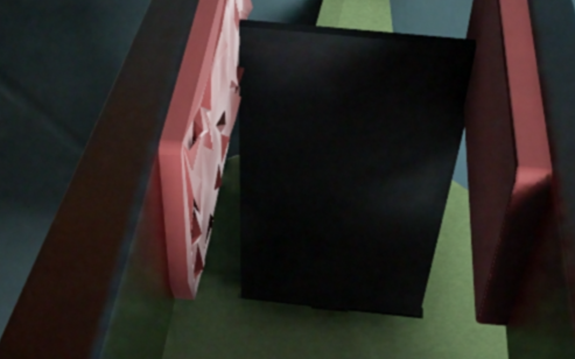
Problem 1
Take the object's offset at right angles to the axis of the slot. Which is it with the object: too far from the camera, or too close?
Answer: Too close to the camera, 2.4 mm.

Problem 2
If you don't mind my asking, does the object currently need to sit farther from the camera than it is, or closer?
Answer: farther
